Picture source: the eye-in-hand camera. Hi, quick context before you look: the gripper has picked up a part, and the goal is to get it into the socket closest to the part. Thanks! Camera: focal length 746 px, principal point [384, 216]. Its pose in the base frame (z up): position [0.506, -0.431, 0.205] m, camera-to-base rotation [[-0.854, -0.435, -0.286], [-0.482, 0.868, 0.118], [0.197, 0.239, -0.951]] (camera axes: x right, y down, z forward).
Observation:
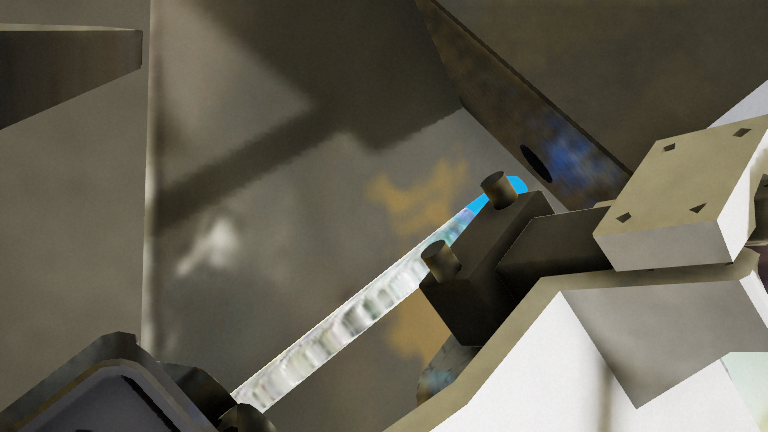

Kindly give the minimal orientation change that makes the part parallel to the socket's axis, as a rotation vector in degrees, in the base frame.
[-7, 3, 3]

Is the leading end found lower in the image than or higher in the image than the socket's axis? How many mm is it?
lower, 1.6 mm

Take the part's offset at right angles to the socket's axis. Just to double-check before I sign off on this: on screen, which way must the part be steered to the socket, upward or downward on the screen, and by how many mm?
Upward, 1.6 mm

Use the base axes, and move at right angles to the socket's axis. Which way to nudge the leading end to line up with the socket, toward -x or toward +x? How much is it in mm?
+x, 0.4 mm

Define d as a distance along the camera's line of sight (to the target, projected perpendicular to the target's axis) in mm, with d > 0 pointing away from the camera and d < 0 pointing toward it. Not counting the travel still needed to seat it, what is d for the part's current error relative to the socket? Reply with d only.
-2.7

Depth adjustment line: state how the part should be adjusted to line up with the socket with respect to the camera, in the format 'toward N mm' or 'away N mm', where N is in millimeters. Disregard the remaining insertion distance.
away 2.7 mm

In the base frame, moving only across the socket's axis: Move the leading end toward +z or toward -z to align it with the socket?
-z

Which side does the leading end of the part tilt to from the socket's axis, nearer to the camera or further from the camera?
further

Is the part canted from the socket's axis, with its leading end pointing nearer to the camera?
no
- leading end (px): [520, 183]
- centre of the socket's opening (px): [536, 163]
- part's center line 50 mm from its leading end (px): [364, 309]
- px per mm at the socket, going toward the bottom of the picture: 3.9
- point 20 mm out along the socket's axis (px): [474, 212]
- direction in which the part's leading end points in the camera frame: [0.78, -0.61, 0.14]
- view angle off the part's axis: 72°
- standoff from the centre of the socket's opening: 6.7 mm
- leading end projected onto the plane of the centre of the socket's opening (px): [541, 167]
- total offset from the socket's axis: 3.1 mm
